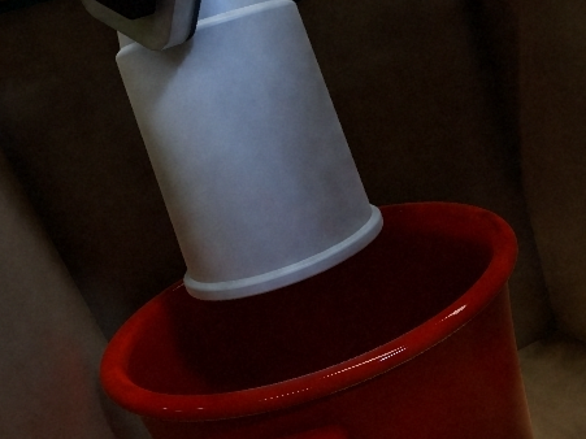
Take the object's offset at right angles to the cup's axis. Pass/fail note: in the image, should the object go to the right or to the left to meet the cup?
To the right

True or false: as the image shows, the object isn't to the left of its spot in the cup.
False

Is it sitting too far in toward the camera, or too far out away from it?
Too far out away from it

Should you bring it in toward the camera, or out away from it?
In toward the camera

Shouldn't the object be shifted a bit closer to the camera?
Yes
